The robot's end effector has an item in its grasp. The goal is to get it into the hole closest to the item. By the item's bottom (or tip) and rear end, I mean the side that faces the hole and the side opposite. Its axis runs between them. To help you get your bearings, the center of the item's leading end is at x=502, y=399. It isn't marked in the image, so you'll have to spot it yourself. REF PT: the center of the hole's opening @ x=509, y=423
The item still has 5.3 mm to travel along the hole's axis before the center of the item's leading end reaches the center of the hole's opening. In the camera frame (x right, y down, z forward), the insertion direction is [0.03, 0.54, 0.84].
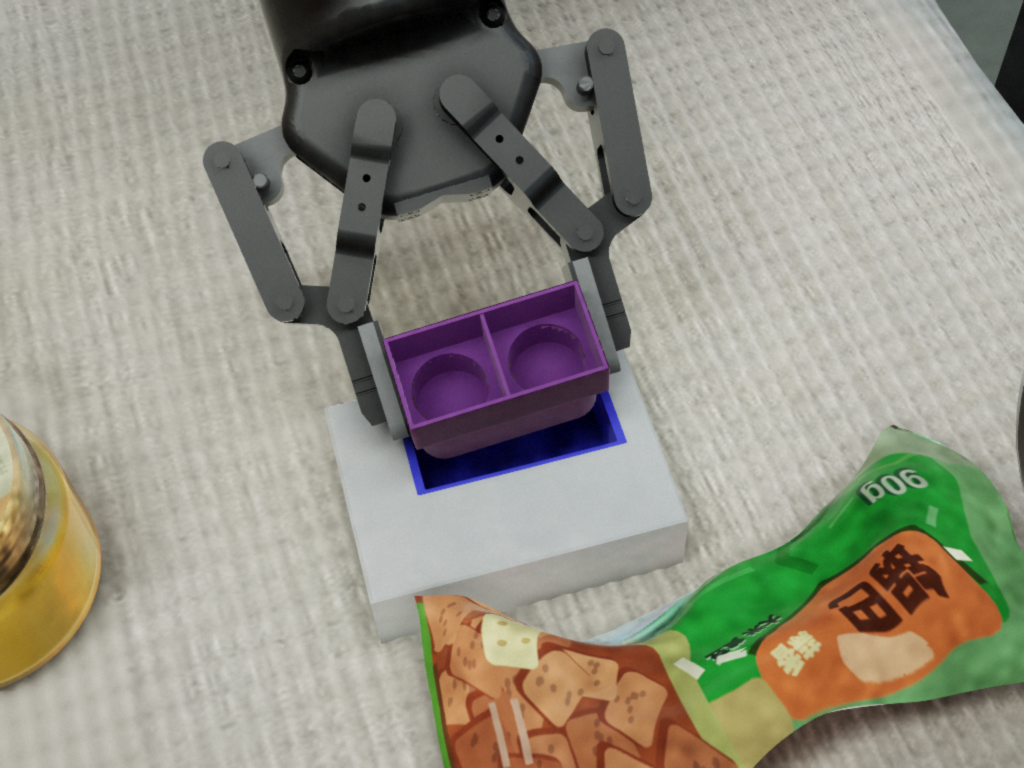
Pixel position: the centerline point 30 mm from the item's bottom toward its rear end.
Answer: x=496, y=364
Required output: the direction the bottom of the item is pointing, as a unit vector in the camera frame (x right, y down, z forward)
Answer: [0.05, 0.36, 0.93]
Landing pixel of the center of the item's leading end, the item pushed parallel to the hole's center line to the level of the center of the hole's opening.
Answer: x=503, y=407
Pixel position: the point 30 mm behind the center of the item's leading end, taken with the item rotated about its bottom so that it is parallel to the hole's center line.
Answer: x=498, y=347
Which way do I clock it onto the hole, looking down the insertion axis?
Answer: Clockwise
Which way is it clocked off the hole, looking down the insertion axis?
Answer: Counterclockwise
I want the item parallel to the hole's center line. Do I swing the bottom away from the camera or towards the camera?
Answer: towards
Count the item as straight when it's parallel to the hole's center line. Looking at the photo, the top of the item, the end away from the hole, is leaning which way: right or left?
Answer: left
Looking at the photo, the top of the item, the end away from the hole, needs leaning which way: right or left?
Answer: right
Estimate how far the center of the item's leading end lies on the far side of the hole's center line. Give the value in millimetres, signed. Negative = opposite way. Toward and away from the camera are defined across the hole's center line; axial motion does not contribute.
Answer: 6.4
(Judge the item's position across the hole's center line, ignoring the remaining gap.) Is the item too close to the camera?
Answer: No.
